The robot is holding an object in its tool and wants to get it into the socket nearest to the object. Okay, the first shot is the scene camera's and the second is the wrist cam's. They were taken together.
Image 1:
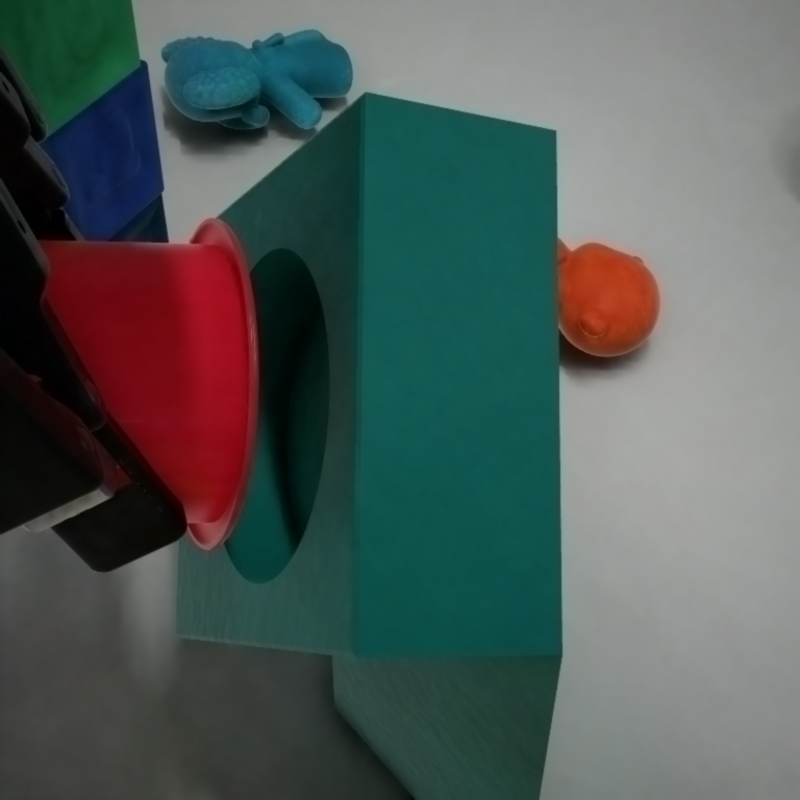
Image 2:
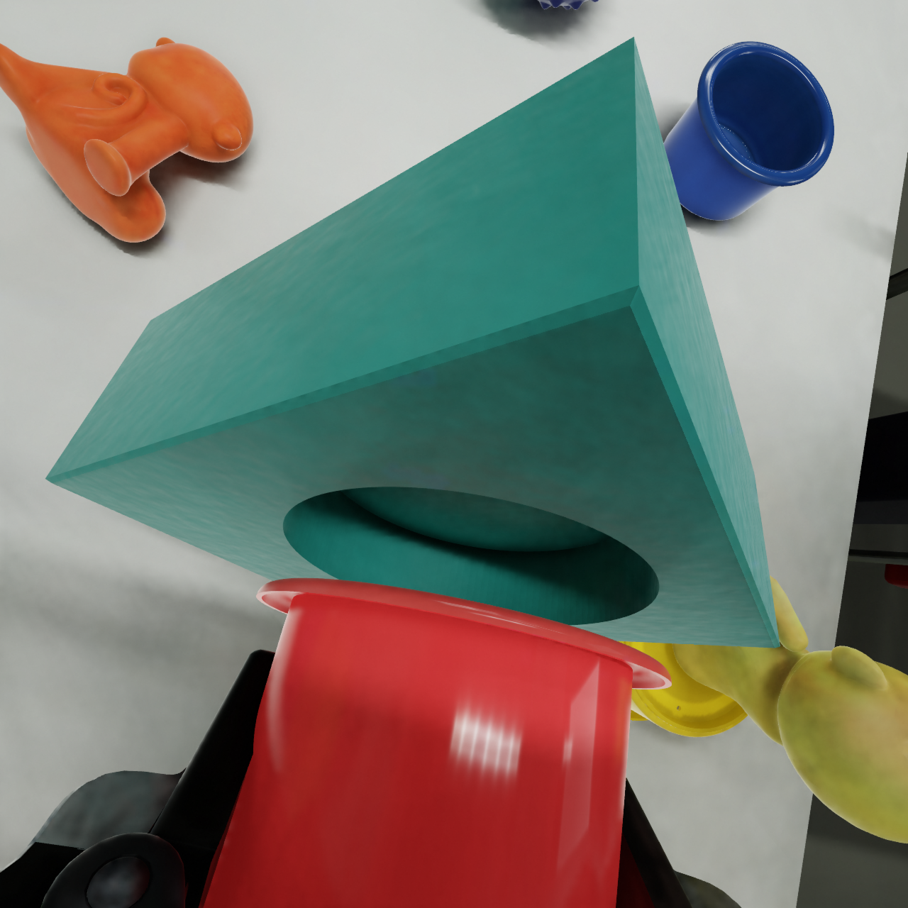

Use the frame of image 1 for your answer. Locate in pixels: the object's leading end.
[216, 384]
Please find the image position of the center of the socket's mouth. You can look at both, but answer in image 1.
[263, 415]
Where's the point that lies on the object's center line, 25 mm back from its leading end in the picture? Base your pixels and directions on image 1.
[98, 382]
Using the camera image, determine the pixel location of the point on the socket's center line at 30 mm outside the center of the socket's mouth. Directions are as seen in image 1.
[129, 404]
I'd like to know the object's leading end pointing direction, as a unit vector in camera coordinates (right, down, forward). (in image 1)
[0.92, 0.01, 0.38]
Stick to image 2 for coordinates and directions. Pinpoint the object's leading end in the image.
[459, 630]
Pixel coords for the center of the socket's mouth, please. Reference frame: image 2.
[463, 574]
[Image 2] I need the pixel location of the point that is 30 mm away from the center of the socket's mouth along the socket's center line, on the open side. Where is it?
[436, 740]
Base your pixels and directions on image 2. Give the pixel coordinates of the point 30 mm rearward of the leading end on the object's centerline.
[421, 830]
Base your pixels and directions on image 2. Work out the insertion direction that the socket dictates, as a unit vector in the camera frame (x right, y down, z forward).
[0.17, -0.85, 0.51]
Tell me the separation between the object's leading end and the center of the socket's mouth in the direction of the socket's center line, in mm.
12.5 mm
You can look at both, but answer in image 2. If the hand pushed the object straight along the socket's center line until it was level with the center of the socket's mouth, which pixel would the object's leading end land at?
[470, 564]
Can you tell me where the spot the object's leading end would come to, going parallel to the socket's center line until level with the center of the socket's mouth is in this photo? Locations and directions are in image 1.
[271, 388]
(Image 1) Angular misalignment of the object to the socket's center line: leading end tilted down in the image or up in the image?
up
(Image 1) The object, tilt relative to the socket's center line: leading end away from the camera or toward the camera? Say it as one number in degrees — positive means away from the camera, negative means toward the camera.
-3
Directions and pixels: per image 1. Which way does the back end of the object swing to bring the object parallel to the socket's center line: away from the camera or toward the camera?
toward
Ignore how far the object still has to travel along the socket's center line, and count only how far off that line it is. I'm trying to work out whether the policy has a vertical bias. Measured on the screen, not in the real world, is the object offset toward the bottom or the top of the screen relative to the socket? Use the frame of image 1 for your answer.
Top
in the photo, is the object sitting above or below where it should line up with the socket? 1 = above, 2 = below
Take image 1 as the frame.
1
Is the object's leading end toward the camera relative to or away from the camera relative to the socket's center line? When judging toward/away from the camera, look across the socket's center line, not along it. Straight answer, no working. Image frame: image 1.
toward
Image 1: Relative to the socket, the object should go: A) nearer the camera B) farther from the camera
B
